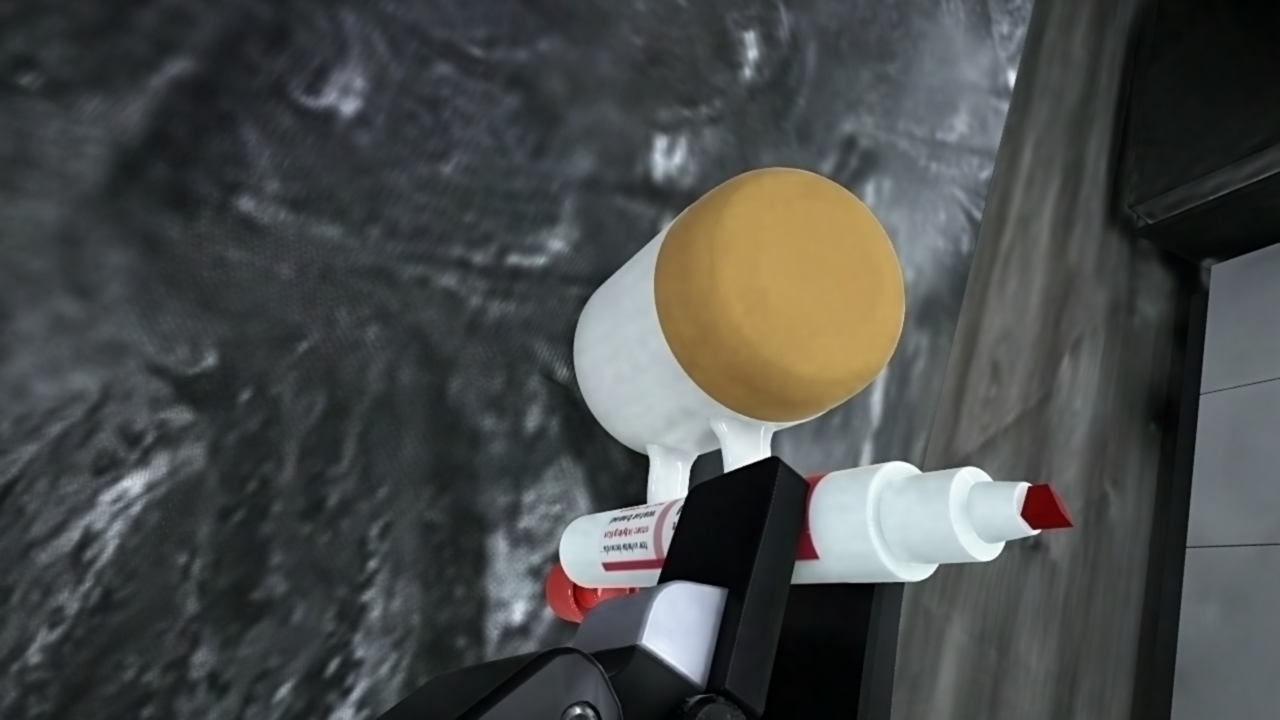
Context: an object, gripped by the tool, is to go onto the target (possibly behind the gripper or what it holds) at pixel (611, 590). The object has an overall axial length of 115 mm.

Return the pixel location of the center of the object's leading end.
(589, 551)
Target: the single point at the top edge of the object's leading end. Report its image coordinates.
(589, 515)
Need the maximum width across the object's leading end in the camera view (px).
73 px
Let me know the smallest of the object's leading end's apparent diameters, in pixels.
62 px
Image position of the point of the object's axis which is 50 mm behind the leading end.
(721, 538)
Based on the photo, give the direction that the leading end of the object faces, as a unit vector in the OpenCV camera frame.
[-0.54, 0.25, 0.80]
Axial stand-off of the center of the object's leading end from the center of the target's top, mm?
2.0 mm
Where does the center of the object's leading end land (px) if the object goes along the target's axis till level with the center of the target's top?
(586, 551)
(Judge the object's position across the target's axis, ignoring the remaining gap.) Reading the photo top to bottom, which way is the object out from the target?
Toward the top
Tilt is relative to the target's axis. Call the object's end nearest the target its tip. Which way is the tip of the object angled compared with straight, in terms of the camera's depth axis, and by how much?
Toward the camera, 10°
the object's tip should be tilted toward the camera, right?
no
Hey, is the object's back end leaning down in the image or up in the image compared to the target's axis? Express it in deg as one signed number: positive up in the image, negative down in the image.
+1
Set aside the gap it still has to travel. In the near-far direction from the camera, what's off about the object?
It's too near the camera.
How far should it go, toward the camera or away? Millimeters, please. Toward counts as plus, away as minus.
-6.4 mm
